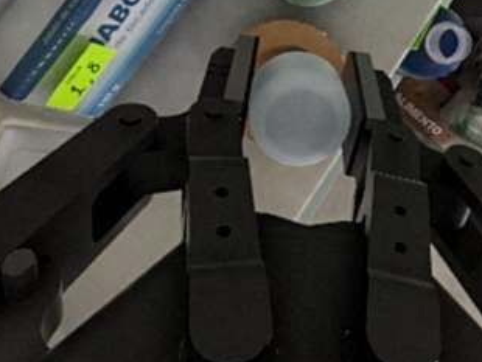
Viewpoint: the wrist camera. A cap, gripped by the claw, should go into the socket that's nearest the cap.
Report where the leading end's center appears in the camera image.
[296, 96]

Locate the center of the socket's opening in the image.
[285, 84]

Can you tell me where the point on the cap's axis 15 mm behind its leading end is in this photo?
[298, 112]

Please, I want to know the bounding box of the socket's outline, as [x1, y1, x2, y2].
[245, 44, 324, 123]

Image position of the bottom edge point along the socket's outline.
[285, 123]

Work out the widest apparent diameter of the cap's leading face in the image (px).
94 px

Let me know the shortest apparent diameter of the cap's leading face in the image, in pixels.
87 px

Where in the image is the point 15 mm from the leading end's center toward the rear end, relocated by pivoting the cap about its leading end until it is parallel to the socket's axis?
[300, 103]

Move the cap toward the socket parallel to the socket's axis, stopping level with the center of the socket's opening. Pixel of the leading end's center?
[290, 82]

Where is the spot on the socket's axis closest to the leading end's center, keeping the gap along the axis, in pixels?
[290, 97]

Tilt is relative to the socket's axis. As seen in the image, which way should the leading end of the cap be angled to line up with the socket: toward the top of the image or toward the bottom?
bottom

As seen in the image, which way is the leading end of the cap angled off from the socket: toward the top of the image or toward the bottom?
top

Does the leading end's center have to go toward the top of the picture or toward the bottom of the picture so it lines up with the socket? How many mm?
0 mm

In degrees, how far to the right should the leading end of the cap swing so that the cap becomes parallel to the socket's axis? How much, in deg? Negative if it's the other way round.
-1

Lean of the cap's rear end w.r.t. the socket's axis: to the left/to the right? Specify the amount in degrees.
Left, 1°
